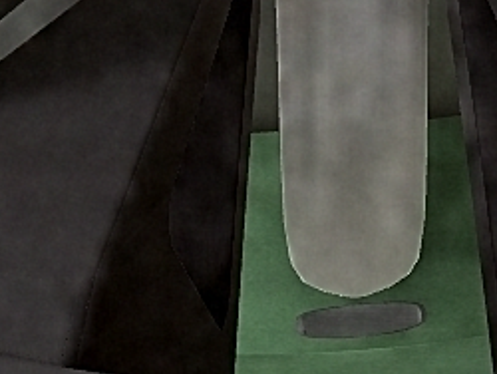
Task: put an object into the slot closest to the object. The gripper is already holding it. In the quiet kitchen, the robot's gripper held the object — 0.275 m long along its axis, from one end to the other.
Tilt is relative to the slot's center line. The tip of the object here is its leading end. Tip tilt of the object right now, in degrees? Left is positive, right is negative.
+3.0°

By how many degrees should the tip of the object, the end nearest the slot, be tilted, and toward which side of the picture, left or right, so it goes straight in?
3.0° to the right

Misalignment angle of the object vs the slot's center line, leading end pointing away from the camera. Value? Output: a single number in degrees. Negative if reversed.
1.1

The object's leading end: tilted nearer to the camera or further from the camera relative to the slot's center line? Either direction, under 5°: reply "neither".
neither
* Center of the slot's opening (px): [360, 320]
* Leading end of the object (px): [355, 282]
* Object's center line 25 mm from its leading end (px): [354, 219]
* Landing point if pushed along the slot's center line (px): [360, 321]
